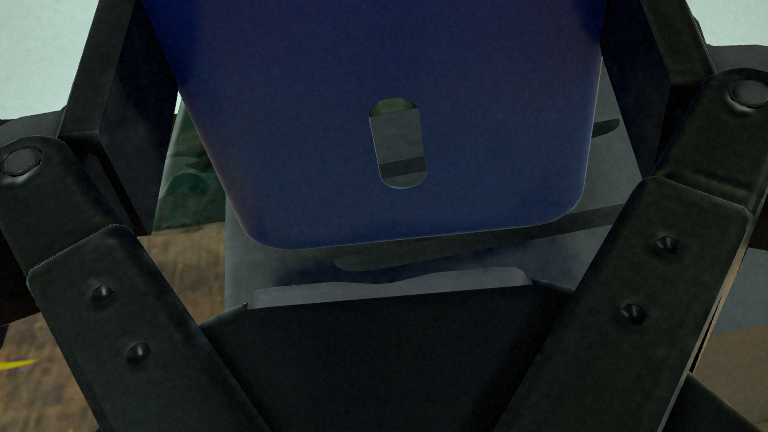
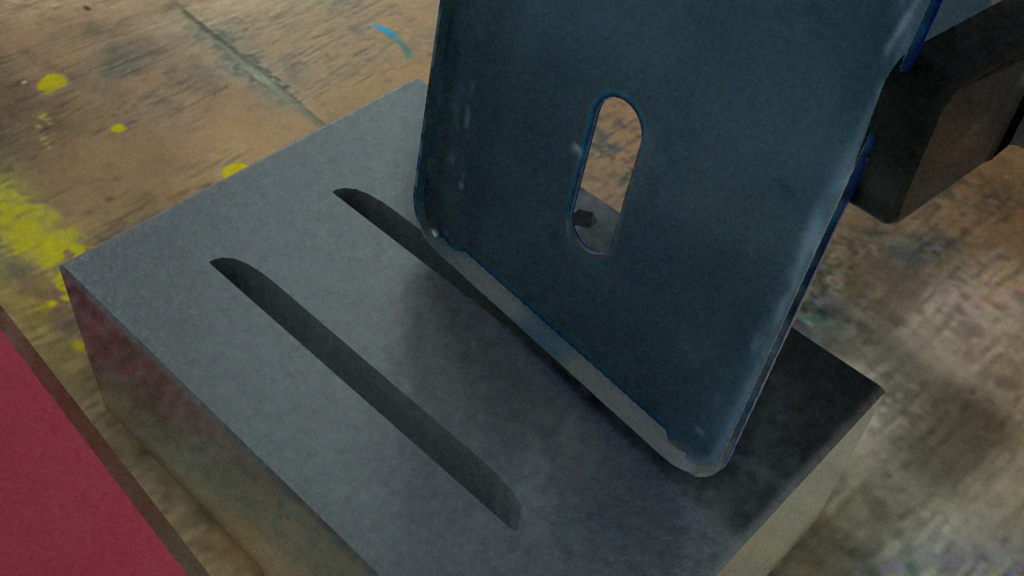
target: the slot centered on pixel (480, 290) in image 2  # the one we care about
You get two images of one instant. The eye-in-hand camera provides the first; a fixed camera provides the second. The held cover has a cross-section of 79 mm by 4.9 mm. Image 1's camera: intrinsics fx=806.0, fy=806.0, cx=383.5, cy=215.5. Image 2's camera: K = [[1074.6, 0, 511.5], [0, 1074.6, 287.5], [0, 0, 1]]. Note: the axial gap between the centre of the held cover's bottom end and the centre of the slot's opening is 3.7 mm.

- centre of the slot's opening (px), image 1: [498, 236]
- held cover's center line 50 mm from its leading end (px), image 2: [617, 102]
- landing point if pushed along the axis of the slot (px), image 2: [549, 357]
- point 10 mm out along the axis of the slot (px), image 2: [483, 253]
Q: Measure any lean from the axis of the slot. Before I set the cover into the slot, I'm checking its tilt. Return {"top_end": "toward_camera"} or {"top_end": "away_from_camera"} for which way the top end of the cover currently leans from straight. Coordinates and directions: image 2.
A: {"top_end": "away_from_camera"}
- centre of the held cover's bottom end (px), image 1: [413, 234]
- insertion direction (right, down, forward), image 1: [0.14, 0.68, 0.72]
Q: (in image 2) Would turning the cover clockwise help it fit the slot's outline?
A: No.
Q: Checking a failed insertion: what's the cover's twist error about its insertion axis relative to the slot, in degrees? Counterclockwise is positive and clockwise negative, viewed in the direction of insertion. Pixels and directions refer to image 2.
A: -6°
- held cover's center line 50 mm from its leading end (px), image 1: [390, 86]
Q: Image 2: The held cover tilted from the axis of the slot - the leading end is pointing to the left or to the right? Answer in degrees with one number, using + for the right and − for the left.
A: -5
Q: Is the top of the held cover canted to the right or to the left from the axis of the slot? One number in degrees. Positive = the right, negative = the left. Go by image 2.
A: +5
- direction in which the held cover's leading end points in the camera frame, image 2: [-0.17, 0.75, 0.64]
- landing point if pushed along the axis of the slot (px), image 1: [415, 244]
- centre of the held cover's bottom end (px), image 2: [551, 344]
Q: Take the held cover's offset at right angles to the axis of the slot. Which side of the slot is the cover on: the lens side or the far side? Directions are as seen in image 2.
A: the lens side
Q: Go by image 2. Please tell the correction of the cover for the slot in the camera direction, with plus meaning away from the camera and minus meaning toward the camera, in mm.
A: +14 mm
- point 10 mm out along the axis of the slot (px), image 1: [497, 207]
